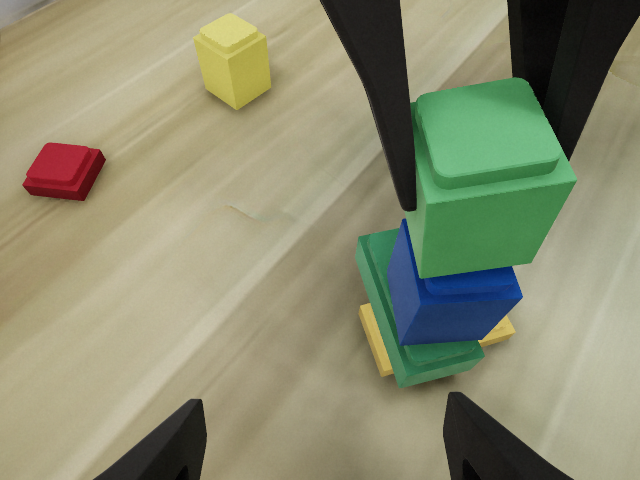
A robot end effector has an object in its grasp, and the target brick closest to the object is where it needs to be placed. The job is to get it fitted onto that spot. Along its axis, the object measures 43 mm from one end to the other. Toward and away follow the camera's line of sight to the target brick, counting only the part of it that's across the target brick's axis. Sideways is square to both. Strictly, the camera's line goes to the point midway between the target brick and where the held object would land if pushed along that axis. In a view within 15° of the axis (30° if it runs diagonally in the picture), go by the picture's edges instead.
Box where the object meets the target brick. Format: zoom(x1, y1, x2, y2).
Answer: zoom(310, 0, 630, 320)
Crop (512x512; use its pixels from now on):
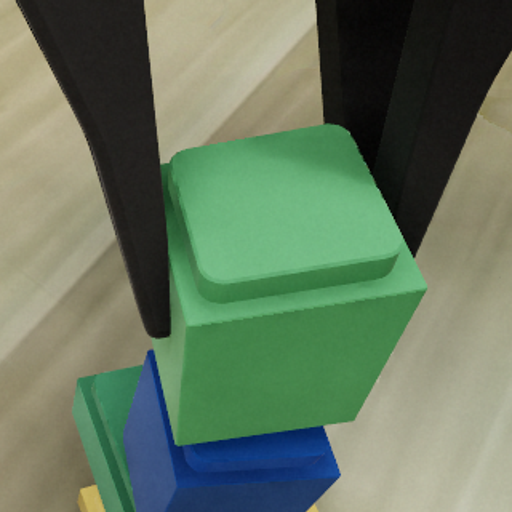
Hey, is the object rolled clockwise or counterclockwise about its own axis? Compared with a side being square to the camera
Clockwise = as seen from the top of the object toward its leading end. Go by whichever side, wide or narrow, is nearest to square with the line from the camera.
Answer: counterclockwise
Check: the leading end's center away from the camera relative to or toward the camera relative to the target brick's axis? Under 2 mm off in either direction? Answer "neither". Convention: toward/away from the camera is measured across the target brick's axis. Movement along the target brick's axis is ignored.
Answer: away
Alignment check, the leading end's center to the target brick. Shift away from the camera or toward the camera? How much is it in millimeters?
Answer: toward, 3.1 mm
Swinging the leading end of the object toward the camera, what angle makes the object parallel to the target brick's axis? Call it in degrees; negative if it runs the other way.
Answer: 6.3
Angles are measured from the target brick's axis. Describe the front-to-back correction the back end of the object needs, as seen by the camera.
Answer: Leaning away from the camera
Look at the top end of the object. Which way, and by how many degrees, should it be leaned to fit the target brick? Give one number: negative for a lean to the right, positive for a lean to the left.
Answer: -7.4°
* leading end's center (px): (241, 362)
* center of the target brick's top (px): (246, 397)
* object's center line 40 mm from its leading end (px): (275, 213)
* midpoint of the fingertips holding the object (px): (260, 313)
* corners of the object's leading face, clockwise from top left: (144, 310), (301, 285), (354, 423), (175, 448)
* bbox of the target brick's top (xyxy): [166, 338, 335, 463]
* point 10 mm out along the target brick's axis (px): (262, 368)
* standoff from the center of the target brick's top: 5.1 mm
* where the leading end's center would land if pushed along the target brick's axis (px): (234, 377)
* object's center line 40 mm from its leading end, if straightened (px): (322, 205)
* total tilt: 9.7°
